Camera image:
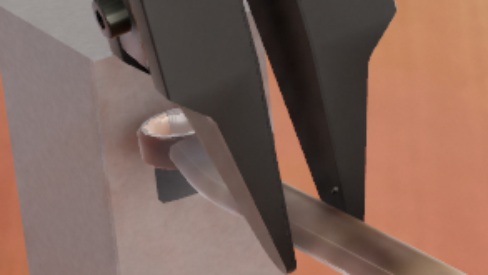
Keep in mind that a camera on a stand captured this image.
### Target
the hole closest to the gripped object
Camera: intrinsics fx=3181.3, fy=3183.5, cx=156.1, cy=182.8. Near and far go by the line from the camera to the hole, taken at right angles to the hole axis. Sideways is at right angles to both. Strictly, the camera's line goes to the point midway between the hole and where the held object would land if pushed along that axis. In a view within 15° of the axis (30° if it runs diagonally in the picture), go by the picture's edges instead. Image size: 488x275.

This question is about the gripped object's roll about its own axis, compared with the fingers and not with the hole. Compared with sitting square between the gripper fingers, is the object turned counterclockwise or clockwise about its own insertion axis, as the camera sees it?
Clockwise

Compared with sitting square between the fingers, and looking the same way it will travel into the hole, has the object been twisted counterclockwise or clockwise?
clockwise

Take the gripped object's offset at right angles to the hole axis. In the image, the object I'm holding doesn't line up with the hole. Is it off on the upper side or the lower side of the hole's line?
upper

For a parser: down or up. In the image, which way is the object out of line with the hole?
up

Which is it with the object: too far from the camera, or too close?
Too close to the camera, 11.0 mm.

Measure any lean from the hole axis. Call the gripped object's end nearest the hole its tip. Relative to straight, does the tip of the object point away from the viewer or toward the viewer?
away
